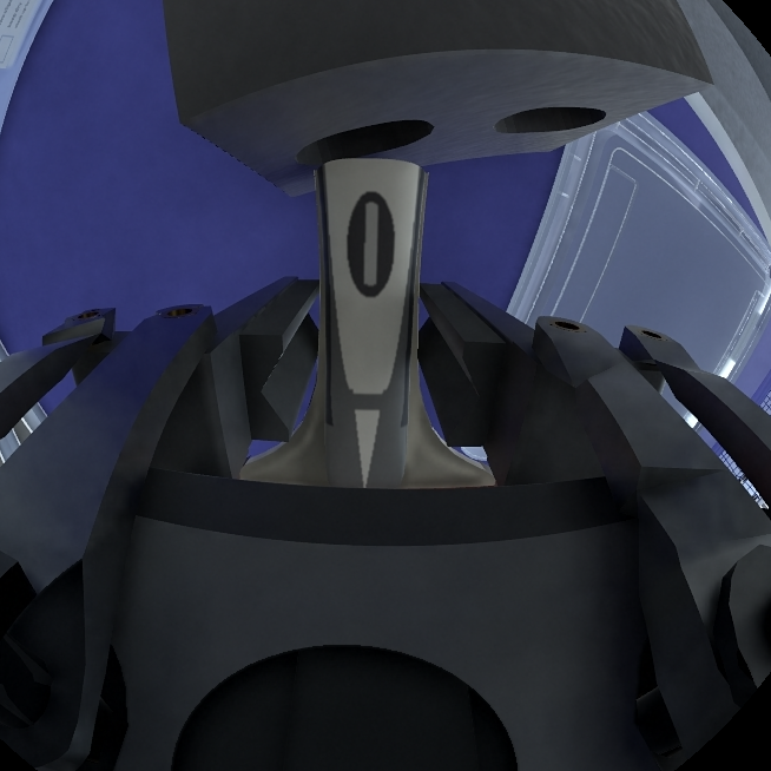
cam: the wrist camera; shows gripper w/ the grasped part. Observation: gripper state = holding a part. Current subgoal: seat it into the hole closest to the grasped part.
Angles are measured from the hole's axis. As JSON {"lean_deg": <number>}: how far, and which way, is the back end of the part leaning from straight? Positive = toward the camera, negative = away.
{"lean_deg": 11}
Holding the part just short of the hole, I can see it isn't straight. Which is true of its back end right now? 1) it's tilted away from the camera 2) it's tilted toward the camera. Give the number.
2
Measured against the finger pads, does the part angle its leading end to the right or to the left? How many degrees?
Left, 1 degree
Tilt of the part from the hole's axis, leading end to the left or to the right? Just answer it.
Right
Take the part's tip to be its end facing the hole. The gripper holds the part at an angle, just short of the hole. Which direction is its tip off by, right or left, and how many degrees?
Right, 14 degrees
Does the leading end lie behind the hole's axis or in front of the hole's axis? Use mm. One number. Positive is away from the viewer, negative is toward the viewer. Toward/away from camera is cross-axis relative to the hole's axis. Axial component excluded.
13
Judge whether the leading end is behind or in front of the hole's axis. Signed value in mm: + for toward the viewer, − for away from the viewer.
-13
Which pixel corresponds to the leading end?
(371, 172)
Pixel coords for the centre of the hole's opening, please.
(364, 142)
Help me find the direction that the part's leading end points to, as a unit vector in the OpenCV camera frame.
[0.02, -0.99, -0.15]
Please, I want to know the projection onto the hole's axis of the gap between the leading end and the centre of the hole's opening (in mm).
6 mm
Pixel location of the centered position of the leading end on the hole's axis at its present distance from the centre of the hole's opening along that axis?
(370, 162)
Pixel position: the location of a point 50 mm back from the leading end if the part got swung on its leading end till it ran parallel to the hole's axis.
(408, 323)
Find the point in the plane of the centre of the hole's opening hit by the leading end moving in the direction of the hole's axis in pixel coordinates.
(366, 154)
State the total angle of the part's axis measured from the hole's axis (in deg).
18 degrees
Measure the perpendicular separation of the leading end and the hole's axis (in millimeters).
13 mm
